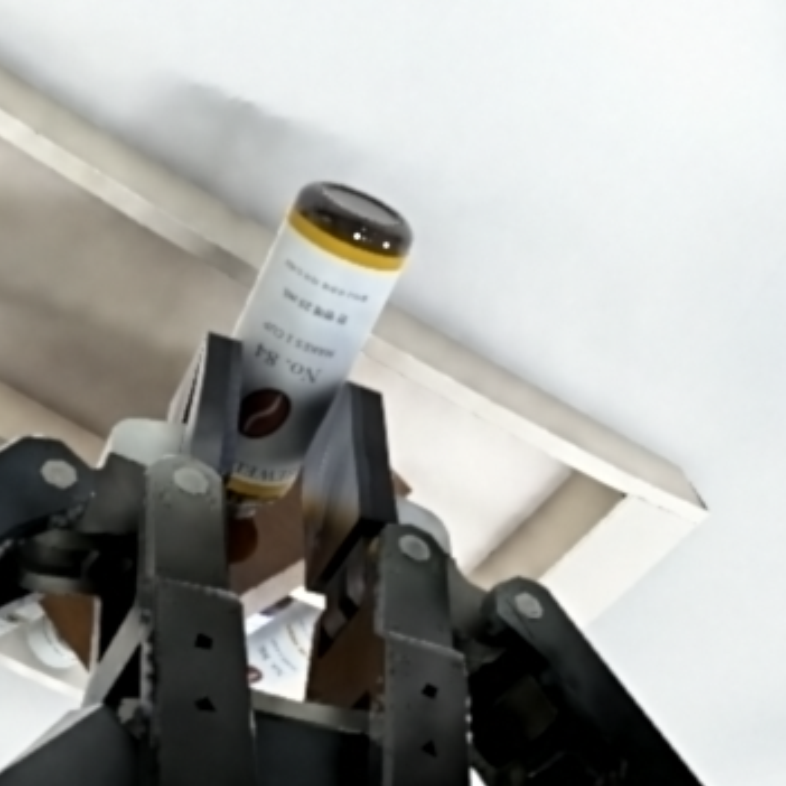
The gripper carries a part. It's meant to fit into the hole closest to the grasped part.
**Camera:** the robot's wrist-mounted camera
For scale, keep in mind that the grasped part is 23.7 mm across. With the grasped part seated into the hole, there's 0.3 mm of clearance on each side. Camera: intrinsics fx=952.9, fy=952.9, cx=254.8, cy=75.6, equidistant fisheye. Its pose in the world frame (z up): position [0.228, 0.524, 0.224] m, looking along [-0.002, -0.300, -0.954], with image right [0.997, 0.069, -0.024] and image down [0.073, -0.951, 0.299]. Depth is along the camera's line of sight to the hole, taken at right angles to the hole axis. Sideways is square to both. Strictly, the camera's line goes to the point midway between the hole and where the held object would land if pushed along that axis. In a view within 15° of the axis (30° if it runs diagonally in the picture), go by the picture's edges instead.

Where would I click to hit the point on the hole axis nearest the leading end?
[232, 494]
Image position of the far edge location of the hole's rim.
[233, 493]
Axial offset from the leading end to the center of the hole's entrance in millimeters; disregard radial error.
8 mm
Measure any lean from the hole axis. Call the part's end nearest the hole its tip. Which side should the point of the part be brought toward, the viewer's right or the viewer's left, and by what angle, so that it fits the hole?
The viewer's left, 14°
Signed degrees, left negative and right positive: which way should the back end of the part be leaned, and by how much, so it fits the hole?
+14°
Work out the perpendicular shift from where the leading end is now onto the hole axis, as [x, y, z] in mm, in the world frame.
[2.3, -1.3, -1.1]
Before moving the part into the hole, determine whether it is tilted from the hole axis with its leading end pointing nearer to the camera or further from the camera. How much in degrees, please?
1° nearer
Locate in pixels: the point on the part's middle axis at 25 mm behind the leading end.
[268, 398]
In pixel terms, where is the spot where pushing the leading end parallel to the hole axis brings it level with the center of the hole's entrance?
[200, 515]
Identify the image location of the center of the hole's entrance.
[210, 517]
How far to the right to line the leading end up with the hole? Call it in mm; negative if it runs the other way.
2
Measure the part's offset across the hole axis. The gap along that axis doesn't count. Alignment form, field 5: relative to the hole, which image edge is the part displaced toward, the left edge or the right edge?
Left edge
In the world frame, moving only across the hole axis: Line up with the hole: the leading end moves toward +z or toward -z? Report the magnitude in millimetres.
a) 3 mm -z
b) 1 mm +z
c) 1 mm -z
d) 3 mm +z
c
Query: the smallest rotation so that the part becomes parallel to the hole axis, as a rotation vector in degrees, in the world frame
[6, -4, -12]
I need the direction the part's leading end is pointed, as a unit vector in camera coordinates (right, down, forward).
[-0.38, 0.91, 0.17]
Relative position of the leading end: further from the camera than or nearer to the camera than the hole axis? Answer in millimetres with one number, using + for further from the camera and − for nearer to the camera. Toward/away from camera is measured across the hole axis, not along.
-2
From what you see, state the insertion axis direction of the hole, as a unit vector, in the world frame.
[-0.50, -0.86, 0.00]
